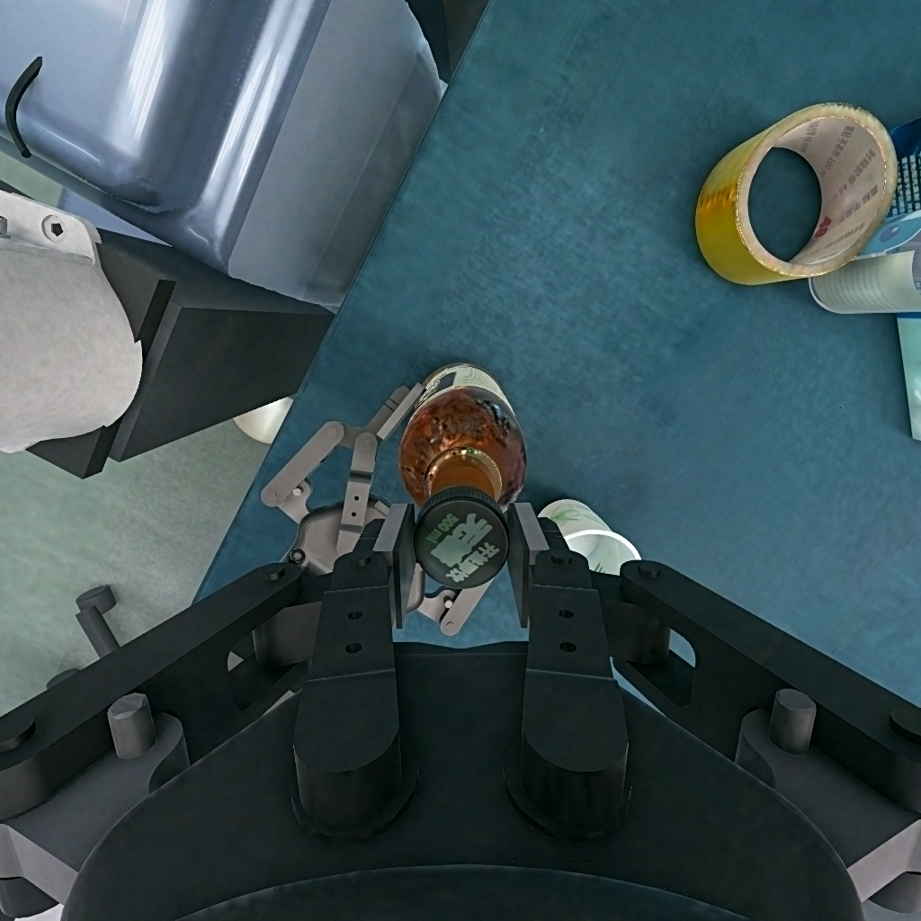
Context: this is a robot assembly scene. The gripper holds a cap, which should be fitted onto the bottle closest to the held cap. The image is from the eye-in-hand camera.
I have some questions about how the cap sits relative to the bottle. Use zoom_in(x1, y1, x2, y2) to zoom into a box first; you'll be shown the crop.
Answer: zoom_in(400, 440, 580, 620)
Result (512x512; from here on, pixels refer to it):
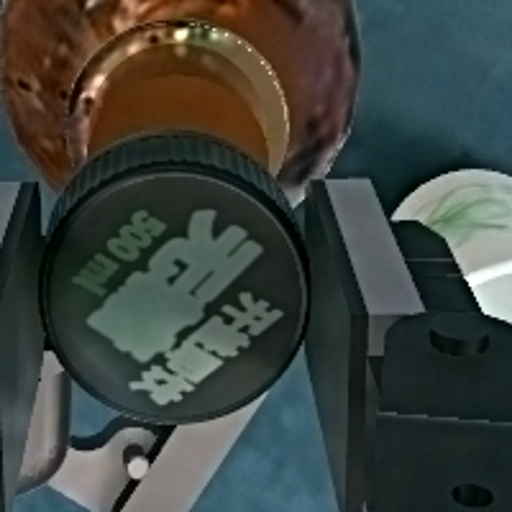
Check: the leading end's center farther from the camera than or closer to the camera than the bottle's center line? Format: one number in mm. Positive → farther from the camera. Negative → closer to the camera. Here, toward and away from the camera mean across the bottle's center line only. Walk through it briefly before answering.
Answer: Leading end at [172, 253], bottle at [177, 162]
Gap along the axis ≈ 24.8 mm
Pushed straight on, it lands at [178, 180]
Its miss has a component of 17.0 px farther from the camera
Scale that way ≈ 6.85 px/mm
Offset = 17.0 / 6.85 = 2.5 mm
Answer: 2.5
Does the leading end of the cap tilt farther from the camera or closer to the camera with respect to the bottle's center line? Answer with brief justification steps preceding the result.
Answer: Leading end at [172, 253]
10 mm back along its center line: [172, 279]
If it were straight, that would be at [169, 288]
The difference has a component of 9.7 px closer to the camera
At about 8.1 px/mm, that's 9.7 / 8.1 = 1.2 mm
Its rear end leans asin(1.2 / 10) = 7° that way, so its leading end points farther from the camera
Answer: Farther
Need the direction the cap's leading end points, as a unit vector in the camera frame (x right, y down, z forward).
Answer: [0.00, -0.16, 0.99]
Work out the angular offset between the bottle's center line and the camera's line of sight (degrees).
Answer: 20
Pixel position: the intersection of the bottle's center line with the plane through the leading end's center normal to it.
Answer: [171, 233]
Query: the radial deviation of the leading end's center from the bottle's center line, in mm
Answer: 2.5
